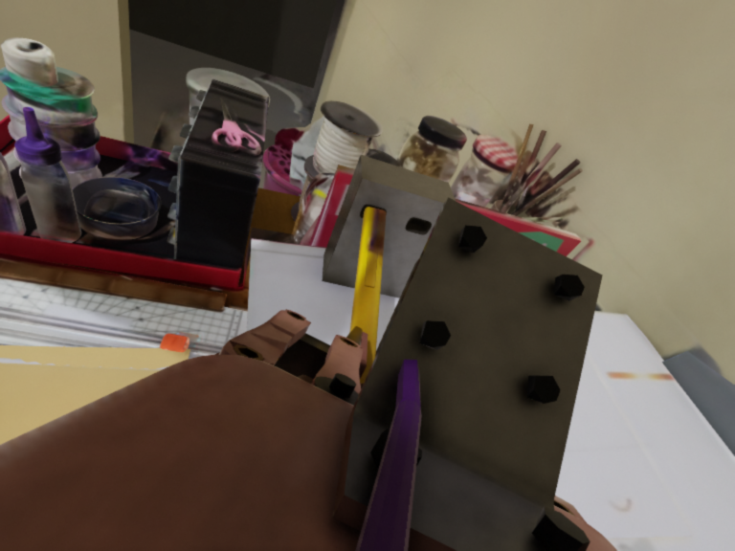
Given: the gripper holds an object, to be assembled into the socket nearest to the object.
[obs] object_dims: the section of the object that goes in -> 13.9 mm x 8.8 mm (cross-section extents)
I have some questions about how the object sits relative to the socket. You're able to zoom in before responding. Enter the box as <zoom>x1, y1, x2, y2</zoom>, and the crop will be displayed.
<zoom>310, 170, 430, 290</zoom>
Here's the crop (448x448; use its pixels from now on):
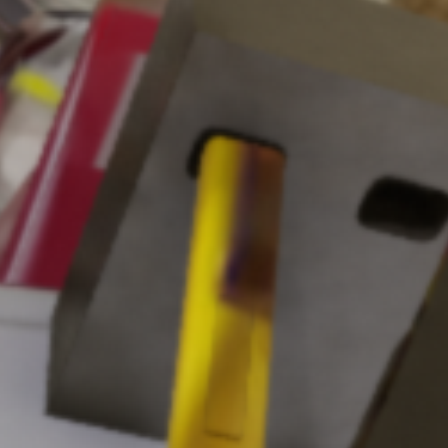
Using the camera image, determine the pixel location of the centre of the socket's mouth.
(236, 163)
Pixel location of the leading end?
(243, 152)
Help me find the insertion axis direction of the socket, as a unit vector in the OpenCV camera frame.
[-0.04, -0.69, 0.72]
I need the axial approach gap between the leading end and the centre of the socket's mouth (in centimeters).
0.94 cm
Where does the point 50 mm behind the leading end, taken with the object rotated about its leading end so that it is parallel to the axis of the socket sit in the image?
(263, 349)
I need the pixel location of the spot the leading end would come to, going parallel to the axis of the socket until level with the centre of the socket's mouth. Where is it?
(240, 121)
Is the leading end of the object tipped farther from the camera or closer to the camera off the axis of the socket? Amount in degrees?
Closer, 12°
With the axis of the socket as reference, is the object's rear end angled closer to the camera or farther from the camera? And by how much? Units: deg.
Farther, 12°
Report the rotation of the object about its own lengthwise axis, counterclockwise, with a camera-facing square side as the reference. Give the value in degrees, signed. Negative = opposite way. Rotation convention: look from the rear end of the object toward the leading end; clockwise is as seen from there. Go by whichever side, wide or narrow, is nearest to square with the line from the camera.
-12
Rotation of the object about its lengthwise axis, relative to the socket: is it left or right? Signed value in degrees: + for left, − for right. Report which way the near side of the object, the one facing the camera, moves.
5
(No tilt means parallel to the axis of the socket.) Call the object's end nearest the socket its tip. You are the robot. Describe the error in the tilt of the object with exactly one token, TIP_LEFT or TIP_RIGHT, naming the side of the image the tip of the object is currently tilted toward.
TIP_RIGHT
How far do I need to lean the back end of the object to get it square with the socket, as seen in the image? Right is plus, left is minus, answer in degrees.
8°
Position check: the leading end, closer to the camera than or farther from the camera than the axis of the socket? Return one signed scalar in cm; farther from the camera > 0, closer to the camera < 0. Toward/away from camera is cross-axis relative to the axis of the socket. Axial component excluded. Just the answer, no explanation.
-0.85
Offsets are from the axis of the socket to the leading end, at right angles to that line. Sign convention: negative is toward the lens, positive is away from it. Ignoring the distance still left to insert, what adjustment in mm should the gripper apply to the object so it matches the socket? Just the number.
8.5
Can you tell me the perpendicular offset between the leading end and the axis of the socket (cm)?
0.87 cm
